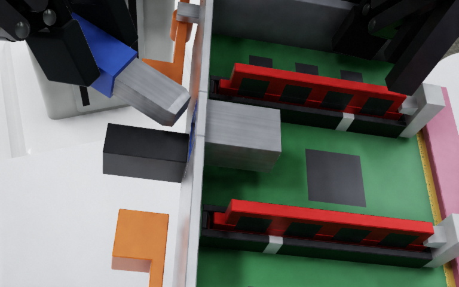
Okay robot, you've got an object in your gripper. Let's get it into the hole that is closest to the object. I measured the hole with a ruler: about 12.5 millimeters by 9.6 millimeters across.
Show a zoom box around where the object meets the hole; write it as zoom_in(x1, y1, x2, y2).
zoom_in(40, 40, 230, 230)
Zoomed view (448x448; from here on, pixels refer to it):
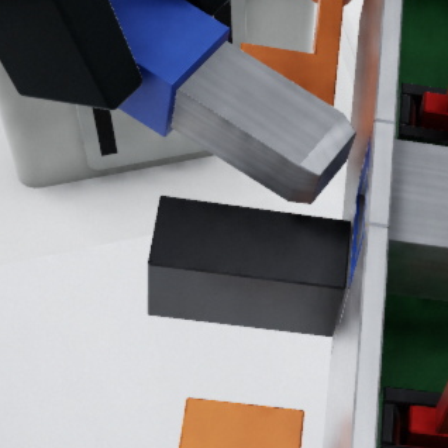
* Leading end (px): (334, 169)
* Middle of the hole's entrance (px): (360, 212)
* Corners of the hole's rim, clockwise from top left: (368, 153), (362, 232), (351, 272), (358, 195)
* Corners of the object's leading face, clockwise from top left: (359, 128), (348, 161), (308, 210), (319, 177)
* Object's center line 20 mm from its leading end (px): (215, 94)
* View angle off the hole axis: 85 degrees
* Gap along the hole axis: 4 mm
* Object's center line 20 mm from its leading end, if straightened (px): (190, 147)
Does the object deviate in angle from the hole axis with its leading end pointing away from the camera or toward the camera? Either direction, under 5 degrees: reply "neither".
Toward
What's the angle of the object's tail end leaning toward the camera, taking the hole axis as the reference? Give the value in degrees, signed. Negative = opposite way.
-14
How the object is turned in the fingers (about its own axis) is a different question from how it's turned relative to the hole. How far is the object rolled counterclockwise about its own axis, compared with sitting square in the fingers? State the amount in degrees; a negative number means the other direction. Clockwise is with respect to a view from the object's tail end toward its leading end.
0
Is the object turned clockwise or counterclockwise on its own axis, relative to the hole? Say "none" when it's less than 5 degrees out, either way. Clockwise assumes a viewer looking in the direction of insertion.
none
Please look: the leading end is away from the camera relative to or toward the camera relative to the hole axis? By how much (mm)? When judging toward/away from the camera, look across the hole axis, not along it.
Can't tell exactly from this view: somewhere between 6 mm toward and 5 mm away. A closer look or another angle would help.
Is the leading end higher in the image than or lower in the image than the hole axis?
Higher
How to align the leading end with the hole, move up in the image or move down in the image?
Down
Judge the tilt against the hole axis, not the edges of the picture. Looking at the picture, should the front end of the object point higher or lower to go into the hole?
higher
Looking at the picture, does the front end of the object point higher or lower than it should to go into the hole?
lower
